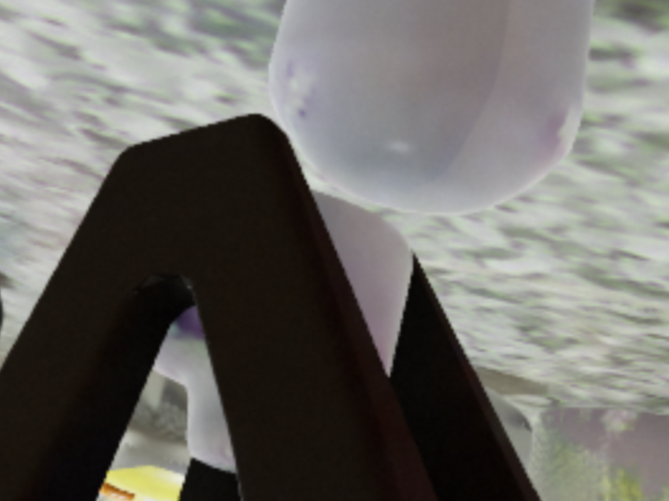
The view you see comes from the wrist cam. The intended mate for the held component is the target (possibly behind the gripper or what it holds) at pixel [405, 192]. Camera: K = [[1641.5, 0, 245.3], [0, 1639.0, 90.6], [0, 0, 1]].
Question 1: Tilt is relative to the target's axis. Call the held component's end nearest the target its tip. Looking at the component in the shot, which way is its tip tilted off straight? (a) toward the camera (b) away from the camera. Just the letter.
b
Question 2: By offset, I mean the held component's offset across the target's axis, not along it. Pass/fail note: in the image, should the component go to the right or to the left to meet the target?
To the right
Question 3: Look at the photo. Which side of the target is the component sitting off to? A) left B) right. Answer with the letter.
A
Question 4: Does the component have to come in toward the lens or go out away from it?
out
